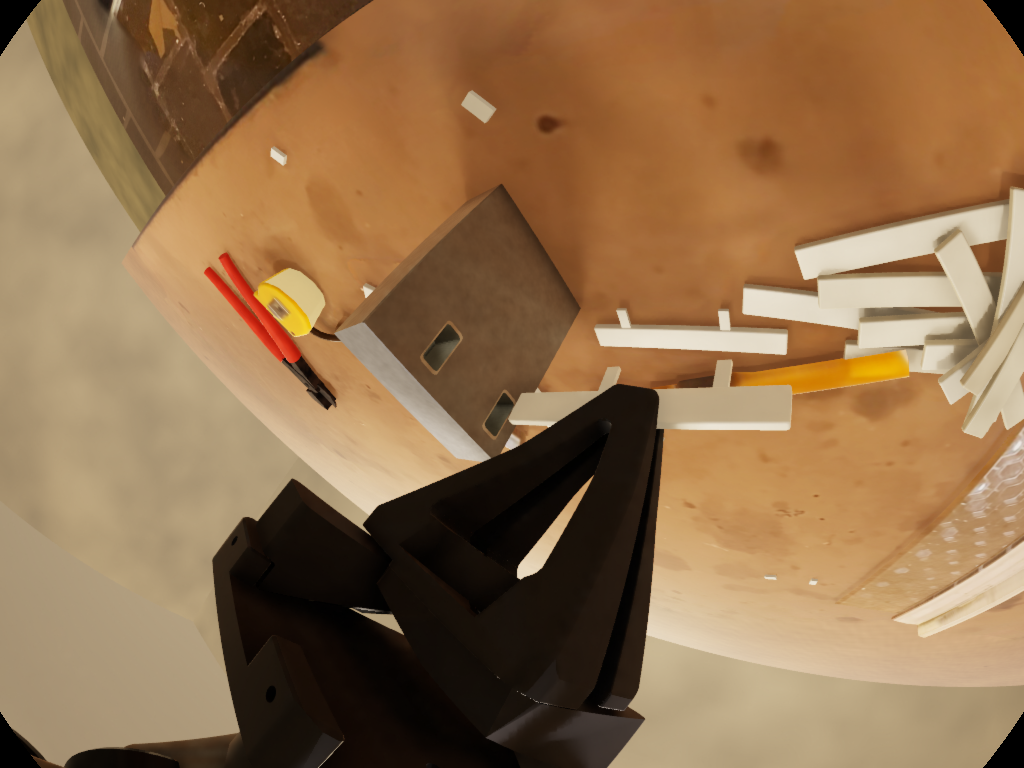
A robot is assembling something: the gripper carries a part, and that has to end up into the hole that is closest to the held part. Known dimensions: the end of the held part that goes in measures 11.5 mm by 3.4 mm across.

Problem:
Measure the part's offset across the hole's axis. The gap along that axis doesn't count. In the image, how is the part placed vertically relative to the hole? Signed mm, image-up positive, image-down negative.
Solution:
+2 mm
